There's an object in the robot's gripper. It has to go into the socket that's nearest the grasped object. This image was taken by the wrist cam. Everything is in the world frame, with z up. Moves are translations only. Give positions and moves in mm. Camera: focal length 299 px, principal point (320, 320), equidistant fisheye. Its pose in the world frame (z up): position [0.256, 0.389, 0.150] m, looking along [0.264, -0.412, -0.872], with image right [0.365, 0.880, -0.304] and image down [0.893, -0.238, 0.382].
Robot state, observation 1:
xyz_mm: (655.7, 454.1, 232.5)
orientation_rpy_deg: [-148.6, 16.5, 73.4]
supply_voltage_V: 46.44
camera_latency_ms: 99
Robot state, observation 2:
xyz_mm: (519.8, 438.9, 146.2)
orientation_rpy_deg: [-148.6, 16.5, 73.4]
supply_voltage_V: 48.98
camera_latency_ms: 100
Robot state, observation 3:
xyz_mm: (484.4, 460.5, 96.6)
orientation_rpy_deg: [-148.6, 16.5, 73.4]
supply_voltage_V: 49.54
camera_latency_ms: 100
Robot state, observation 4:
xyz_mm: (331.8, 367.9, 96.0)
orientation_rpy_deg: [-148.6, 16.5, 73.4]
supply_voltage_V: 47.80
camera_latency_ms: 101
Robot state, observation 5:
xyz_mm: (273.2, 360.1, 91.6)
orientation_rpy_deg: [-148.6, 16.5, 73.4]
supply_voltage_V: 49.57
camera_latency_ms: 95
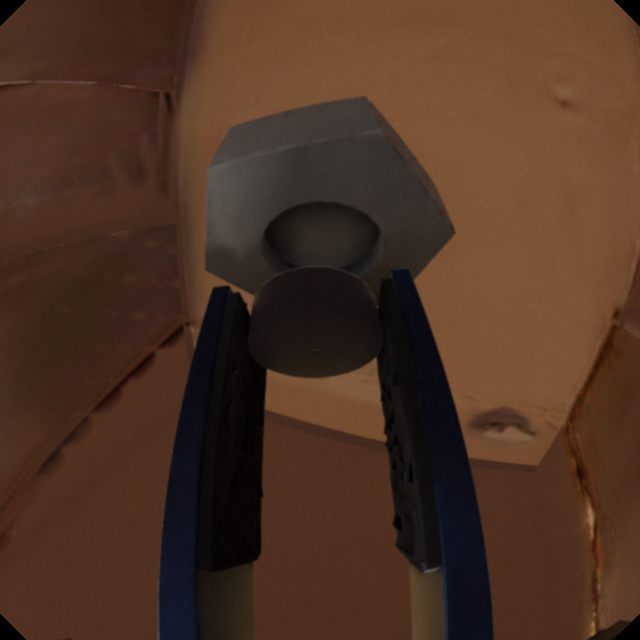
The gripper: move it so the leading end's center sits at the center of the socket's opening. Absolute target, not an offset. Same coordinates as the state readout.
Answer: (262.2, 361.7, 76.7)
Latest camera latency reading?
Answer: 95 ms
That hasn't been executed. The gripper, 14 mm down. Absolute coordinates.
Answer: (273.2, 360.1, 77.6)
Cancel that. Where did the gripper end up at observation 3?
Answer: (484.4, 460.5, 96.6)
